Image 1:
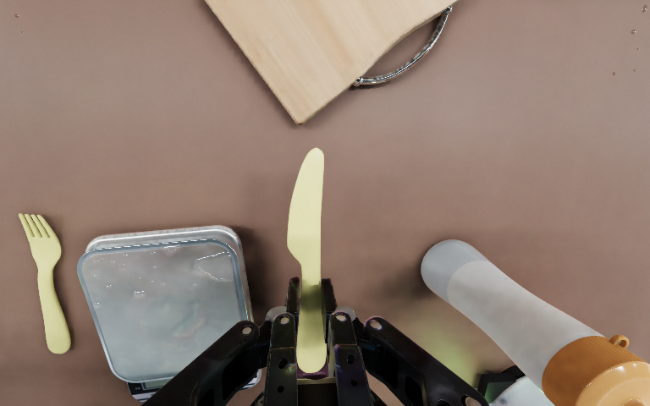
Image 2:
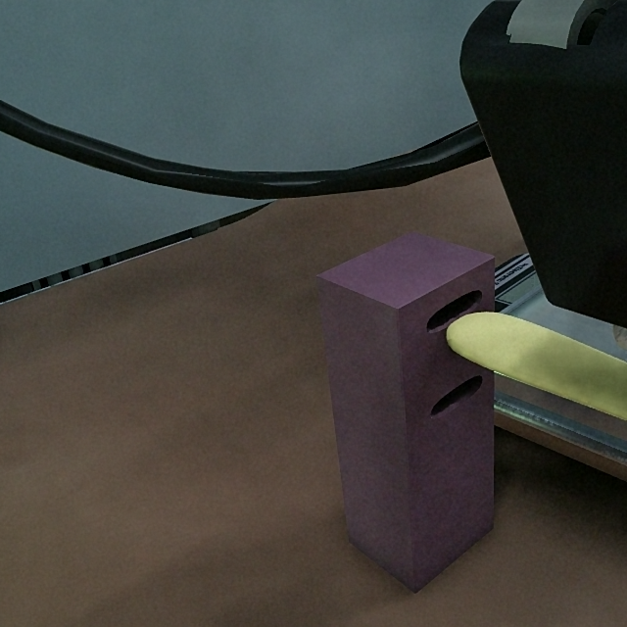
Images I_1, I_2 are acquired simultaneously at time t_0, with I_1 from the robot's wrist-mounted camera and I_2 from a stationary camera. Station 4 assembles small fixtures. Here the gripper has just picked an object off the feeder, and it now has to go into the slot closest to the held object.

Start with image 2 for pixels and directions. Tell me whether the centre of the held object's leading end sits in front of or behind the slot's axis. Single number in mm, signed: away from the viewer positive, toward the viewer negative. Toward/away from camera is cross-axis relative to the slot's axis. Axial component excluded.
2.1
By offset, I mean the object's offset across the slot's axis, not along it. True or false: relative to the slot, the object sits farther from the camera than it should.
True
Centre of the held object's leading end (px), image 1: [311, 371]
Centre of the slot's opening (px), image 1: [311, 376]
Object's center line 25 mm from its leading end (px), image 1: [311, 345]
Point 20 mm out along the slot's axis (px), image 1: [311, 355]
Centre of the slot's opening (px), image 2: [455, 311]
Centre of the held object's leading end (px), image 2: [455, 323]
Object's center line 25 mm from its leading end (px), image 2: [528, 352]
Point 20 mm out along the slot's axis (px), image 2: [513, 333]
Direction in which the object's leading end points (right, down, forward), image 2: [-0.64, -0.30, 0.71]
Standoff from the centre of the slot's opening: 0.1 mm
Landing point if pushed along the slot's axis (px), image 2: [455, 322]
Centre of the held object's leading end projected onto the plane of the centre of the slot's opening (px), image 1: [311, 372]
